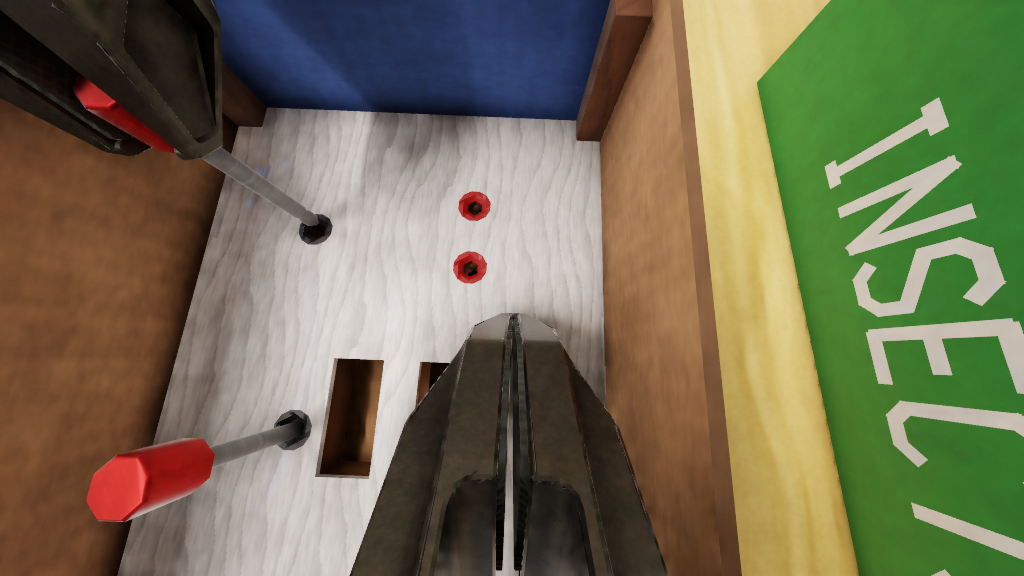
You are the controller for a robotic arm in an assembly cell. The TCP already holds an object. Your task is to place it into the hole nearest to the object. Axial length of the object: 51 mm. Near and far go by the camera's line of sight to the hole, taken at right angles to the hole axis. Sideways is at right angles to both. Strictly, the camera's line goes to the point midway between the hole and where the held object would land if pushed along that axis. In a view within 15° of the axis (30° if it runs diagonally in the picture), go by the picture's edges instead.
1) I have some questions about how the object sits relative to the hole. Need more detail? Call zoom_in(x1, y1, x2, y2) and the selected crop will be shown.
zoom_in(220, 110, 350, 240)
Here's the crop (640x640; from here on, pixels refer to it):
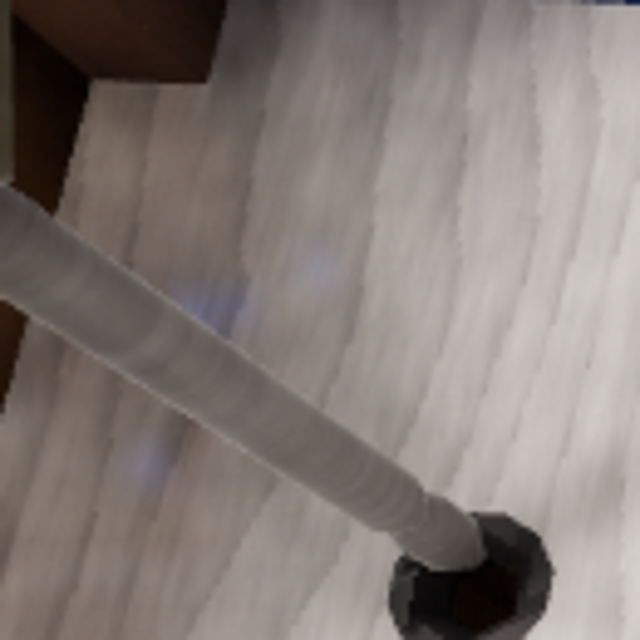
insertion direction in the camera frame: [-0.01, 0.22, 0.98]
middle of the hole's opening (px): (470, 587)
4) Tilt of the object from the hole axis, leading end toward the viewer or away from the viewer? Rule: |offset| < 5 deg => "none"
none
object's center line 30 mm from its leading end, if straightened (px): (51, 261)
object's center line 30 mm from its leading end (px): (49, 271)
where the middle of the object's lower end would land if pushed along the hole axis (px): (482, 563)
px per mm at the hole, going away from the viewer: 14.8
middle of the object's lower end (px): (472, 557)
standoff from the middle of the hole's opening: 1.0 mm
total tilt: 1 deg
